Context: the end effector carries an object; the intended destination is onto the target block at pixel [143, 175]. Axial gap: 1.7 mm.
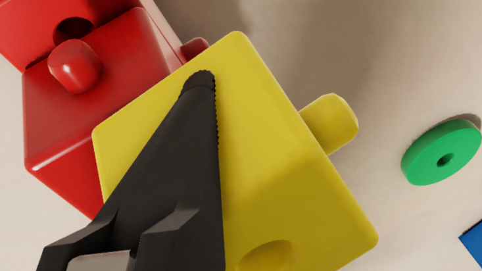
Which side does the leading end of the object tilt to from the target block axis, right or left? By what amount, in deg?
0°
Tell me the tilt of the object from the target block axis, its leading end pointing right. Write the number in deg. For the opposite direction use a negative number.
0
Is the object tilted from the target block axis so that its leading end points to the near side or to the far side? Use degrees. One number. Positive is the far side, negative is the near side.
1
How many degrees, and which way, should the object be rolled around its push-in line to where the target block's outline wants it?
5° clockwise.
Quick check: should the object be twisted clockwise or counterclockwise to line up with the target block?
clockwise
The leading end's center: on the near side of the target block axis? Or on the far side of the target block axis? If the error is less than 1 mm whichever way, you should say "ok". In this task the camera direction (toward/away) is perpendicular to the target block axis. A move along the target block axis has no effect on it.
Near side
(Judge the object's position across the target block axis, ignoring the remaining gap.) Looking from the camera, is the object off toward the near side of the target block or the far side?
Near side
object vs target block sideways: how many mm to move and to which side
16 mm, left
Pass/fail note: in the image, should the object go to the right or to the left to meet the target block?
To the left
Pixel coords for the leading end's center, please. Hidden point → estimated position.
[207, 127]
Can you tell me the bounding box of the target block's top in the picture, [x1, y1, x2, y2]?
[24, 86, 238, 244]
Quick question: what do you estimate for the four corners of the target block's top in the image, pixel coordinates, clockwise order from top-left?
[24, 174], [170, 86], [238, 176], [122, 244]
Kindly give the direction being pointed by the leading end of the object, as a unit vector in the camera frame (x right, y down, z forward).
[-0.34, -0.65, 0.68]
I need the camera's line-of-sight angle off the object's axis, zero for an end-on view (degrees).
43
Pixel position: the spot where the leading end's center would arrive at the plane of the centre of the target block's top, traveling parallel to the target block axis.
[205, 122]
